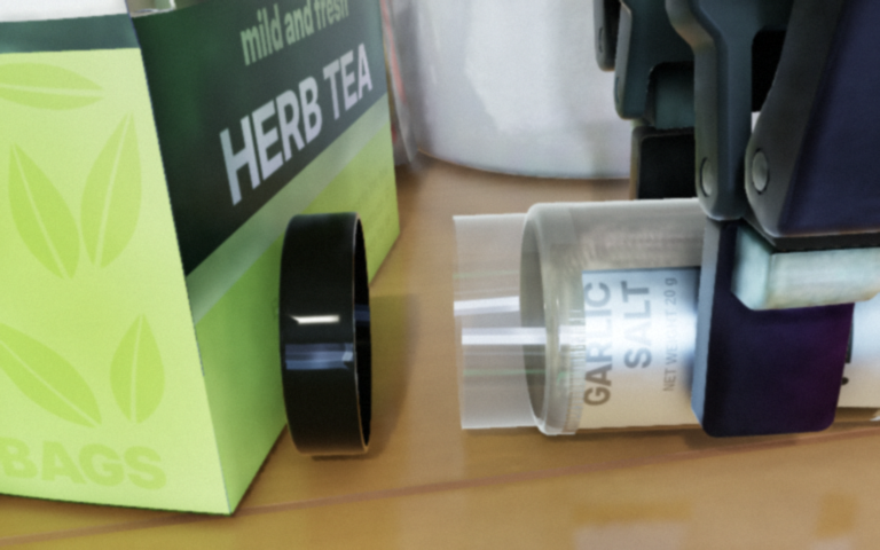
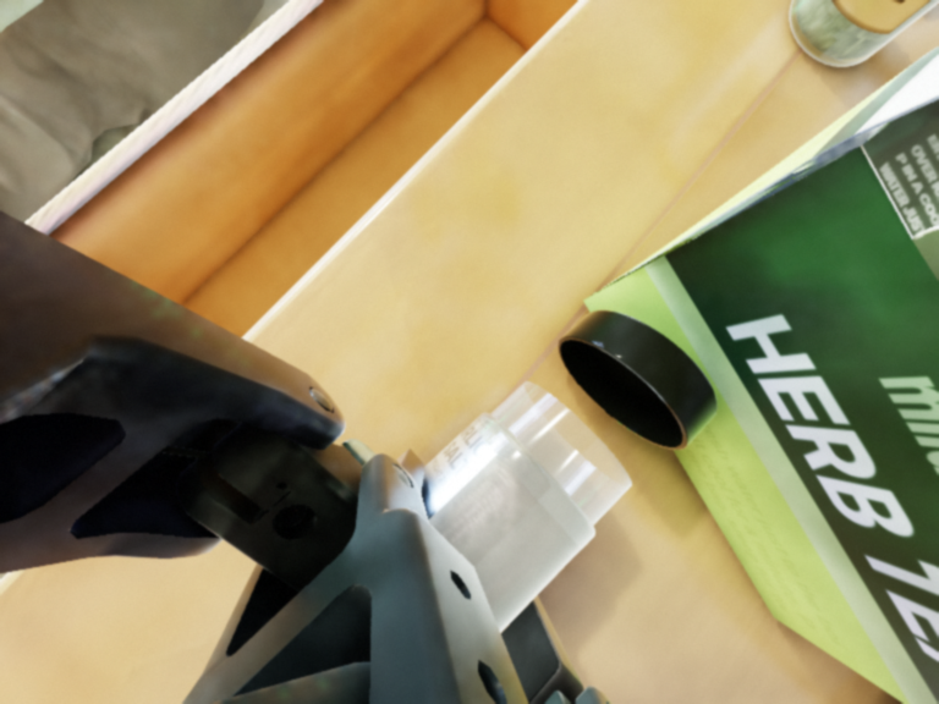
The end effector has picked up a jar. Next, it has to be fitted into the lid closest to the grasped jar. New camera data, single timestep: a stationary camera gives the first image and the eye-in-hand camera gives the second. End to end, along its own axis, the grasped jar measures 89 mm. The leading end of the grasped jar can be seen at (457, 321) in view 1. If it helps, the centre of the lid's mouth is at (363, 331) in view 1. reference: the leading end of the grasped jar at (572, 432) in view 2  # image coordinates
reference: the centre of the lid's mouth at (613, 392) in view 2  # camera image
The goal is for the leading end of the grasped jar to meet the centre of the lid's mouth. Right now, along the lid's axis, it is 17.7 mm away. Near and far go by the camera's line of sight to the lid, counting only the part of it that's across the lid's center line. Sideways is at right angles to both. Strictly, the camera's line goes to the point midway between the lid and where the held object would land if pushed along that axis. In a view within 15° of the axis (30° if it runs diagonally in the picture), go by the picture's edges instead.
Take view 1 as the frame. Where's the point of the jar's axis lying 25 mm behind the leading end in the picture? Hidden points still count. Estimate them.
(590, 316)
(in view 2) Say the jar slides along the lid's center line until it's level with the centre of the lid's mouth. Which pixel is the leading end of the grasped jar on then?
(614, 390)
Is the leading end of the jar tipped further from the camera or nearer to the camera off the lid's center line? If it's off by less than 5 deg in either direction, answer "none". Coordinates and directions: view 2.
none
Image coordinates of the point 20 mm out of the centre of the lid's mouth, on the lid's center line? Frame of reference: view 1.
(469, 327)
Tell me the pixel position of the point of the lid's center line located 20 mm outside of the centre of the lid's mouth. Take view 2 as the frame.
(567, 439)
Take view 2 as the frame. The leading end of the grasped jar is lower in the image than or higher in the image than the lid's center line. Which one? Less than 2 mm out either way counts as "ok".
ok
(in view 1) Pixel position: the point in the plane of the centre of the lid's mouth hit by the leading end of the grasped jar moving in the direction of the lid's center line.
(362, 325)
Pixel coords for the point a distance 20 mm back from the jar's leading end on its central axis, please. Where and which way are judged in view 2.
(522, 481)
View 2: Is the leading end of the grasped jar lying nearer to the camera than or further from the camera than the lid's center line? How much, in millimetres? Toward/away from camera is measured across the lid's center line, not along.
nearer, 2.1 mm
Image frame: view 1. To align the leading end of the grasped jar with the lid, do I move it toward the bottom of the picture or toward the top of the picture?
down
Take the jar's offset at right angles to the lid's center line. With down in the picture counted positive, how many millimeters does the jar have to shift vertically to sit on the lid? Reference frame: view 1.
1.2 mm
